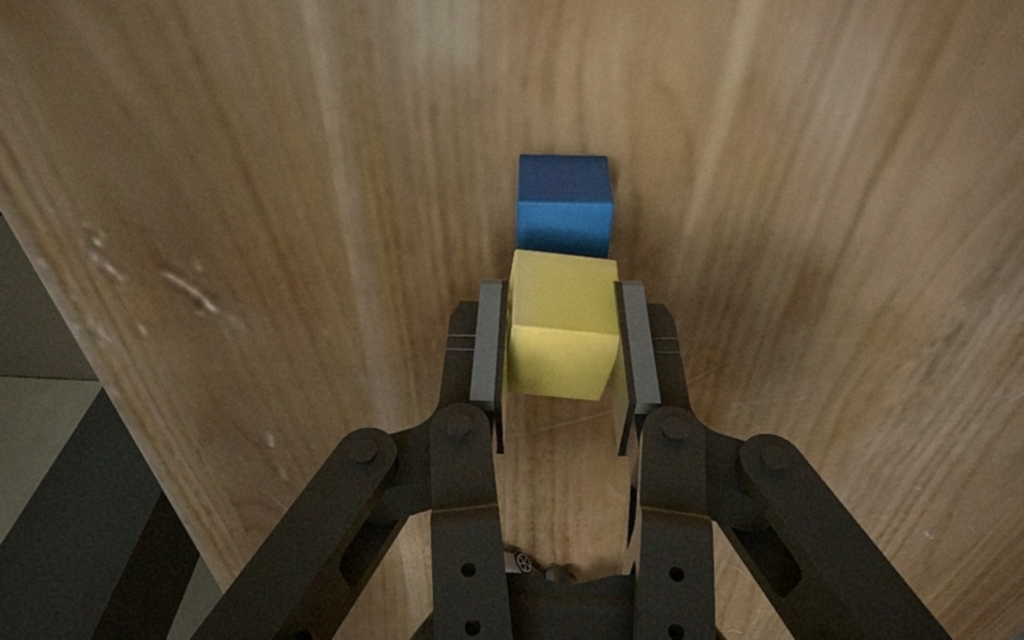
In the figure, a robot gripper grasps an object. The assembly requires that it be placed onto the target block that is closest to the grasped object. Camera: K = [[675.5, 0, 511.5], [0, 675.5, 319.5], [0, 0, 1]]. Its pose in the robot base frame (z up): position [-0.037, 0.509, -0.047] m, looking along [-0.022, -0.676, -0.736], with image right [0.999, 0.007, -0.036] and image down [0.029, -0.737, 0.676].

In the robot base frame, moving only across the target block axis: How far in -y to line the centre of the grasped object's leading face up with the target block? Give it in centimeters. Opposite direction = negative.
-0.7

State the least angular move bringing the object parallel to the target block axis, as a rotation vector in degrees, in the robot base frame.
[-6, 0, 0]
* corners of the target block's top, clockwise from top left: (515, 201), (615, 203), (605, 280), (514, 278)
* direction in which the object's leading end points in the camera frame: [0.03, -0.75, 0.66]

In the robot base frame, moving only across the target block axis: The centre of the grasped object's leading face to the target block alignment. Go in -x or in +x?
+x

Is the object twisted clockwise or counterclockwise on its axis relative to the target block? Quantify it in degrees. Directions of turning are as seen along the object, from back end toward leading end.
clockwise, 7°

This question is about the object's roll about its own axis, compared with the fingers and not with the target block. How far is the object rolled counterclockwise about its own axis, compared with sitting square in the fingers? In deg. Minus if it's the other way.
-8

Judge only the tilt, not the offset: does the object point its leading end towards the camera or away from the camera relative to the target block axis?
towards

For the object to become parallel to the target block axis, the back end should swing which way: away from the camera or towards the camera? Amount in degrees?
towards, 6°

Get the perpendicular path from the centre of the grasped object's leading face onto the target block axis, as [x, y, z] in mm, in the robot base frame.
[1.2, 6.9, 0.0]
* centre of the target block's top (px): (562, 242)
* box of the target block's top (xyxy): [514, 201, 615, 280]
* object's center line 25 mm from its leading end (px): (558, 364)
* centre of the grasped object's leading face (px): (557, 288)
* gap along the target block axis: 1.1 cm

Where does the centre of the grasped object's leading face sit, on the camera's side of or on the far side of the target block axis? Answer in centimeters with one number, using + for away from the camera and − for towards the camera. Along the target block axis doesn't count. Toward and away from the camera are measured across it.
0.7

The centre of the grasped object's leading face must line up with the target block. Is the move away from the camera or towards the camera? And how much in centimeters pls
towards, 0.7 cm
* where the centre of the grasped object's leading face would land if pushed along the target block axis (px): (556, 262)

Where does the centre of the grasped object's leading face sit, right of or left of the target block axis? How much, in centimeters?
left, 0.2 cm

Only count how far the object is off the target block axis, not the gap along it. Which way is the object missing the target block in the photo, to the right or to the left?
It's missing it to the left.

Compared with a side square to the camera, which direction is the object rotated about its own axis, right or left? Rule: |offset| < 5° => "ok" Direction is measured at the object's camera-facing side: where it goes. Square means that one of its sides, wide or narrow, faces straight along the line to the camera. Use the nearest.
right
